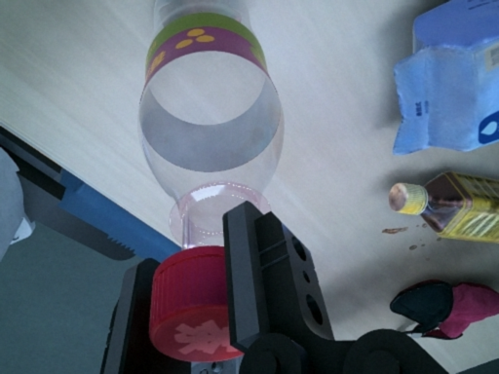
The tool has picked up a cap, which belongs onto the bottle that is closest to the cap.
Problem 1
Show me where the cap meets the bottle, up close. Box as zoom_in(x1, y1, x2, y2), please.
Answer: zoom_in(110, 164, 320, 374)
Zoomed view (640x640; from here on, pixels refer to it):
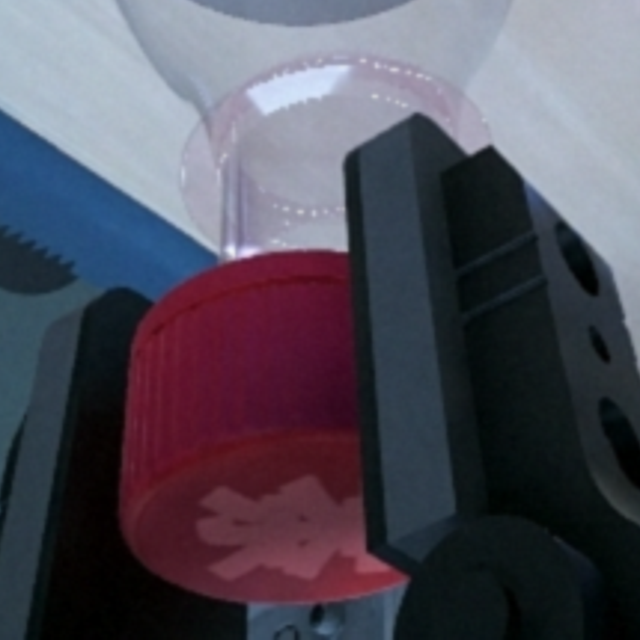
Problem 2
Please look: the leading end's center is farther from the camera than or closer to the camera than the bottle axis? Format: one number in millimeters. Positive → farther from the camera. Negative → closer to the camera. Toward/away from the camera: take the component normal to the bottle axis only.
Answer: -2.9
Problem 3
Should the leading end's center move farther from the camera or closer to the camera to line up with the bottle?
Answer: farther
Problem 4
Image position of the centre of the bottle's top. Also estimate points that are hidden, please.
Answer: [351, 293]
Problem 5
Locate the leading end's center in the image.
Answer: [302, 354]
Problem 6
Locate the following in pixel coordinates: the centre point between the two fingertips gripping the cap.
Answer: [295, 323]
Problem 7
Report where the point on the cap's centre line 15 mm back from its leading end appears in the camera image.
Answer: [306, 515]
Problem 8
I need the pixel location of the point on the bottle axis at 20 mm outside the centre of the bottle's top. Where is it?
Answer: [369, 485]
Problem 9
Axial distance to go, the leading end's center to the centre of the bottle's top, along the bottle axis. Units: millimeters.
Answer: 8.4 mm
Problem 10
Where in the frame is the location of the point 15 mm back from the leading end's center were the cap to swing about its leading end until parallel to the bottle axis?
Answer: [311, 513]
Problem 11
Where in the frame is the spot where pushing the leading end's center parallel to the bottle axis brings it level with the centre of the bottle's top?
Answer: [298, 279]
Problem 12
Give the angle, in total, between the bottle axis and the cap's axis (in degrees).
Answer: 2°
